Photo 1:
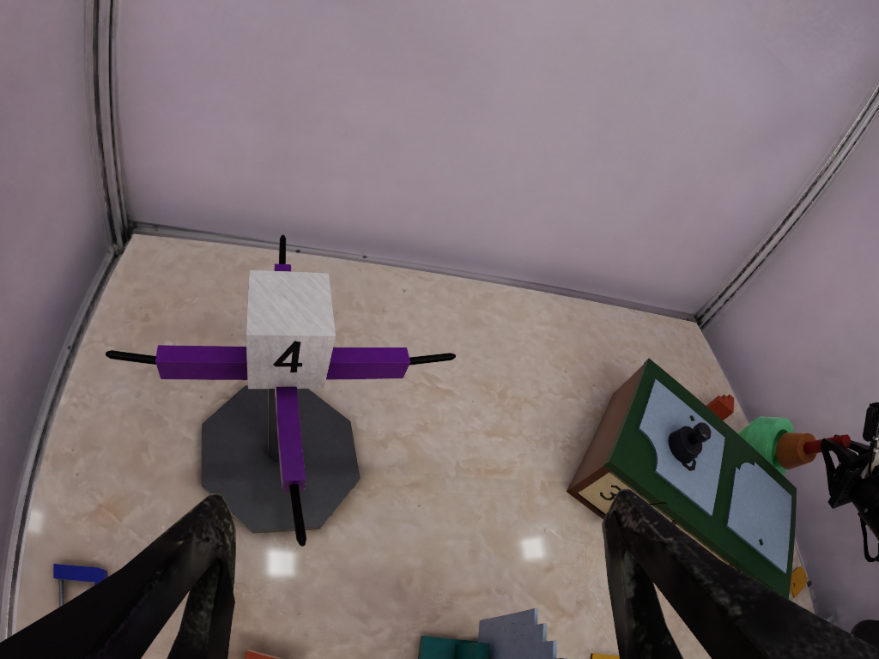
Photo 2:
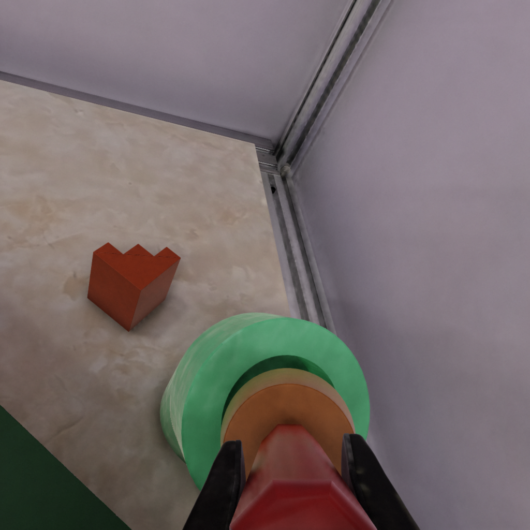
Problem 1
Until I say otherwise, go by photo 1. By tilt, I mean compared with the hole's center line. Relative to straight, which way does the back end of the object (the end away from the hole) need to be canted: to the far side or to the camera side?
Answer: Far side

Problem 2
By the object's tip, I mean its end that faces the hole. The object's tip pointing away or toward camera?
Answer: away

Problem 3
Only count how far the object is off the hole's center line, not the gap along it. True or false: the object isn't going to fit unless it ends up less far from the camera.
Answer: False

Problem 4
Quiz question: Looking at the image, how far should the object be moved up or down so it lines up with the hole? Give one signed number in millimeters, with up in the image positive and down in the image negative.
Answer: +3 mm

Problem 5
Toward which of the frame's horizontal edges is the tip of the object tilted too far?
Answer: Toward the bottom edge
